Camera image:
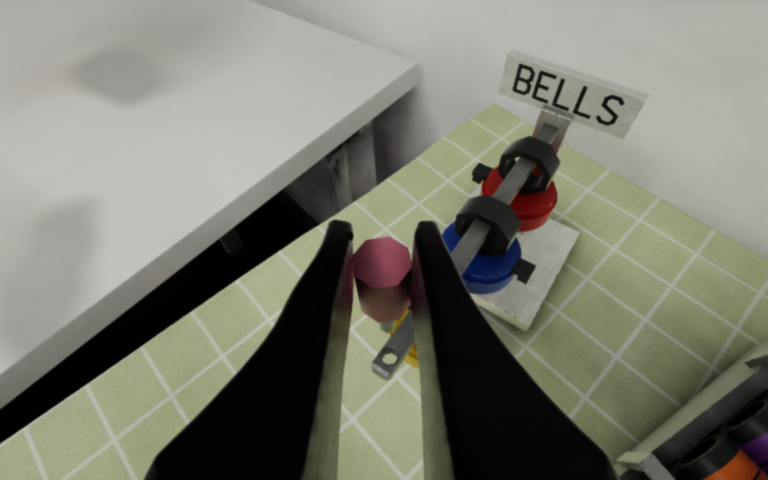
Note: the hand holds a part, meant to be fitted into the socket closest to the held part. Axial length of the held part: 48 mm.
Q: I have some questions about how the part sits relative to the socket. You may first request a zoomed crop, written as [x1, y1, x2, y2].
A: [340, 280, 450, 390]
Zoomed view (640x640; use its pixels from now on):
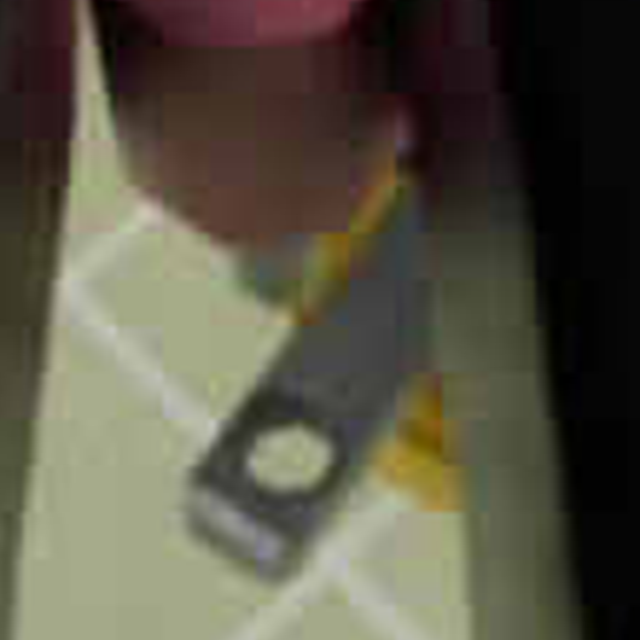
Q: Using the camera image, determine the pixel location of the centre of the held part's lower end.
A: [278, 294]
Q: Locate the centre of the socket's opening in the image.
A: [289, 441]
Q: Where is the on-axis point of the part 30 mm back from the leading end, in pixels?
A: [258, 73]
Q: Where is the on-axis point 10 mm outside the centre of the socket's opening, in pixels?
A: [287, 390]
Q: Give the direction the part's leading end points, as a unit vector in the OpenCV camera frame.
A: [0.04, 0.55, 0.83]
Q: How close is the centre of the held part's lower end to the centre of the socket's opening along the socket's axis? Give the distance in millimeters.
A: 28 mm
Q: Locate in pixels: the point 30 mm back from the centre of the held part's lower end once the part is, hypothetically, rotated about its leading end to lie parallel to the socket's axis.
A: [266, 62]
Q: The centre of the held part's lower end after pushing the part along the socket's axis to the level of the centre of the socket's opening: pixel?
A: [286, 449]
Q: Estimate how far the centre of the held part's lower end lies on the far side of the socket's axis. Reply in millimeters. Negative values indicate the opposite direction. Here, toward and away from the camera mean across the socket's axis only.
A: -1
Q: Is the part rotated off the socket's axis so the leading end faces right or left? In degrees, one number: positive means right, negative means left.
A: 1
